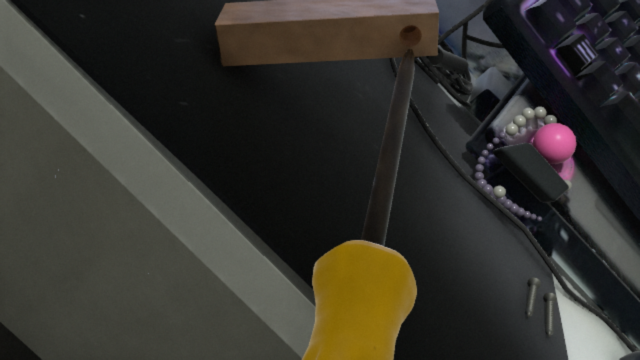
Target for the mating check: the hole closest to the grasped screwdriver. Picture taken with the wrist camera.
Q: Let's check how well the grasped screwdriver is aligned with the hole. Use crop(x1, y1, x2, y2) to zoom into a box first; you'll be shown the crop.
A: crop(360, 0, 460, 100)
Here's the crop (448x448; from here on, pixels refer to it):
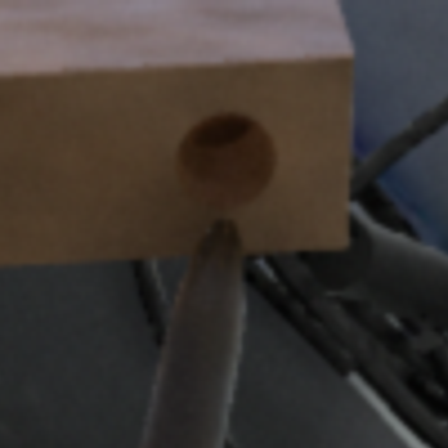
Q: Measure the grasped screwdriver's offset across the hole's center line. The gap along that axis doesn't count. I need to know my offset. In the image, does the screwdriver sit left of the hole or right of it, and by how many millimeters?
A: Left of it, 0.9 mm
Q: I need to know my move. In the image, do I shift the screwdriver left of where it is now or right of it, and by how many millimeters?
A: Right of it, 0.9 mm
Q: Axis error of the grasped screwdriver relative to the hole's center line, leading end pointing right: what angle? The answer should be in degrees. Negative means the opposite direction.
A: 10
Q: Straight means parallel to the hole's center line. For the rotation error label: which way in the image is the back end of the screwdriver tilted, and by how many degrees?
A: Left, 10°
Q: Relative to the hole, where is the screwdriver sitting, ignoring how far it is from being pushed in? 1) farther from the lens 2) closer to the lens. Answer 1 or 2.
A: 1
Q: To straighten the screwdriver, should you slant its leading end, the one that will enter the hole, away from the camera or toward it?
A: away
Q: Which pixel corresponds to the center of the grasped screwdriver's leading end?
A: (225, 225)
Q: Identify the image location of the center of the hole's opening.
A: (225, 161)
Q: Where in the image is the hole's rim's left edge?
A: (176, 172)
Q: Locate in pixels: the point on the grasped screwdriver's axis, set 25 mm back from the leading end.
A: (194, 381)
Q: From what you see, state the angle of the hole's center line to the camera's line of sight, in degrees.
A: 22°
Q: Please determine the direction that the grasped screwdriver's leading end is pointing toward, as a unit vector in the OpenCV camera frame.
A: [0.20, -0.64, 0.74]
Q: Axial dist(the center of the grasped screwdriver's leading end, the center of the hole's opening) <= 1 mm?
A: Yes
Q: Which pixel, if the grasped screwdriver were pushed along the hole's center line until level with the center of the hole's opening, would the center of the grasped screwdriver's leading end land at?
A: (225, 222)
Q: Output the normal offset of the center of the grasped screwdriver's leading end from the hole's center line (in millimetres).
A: 5.4 mm
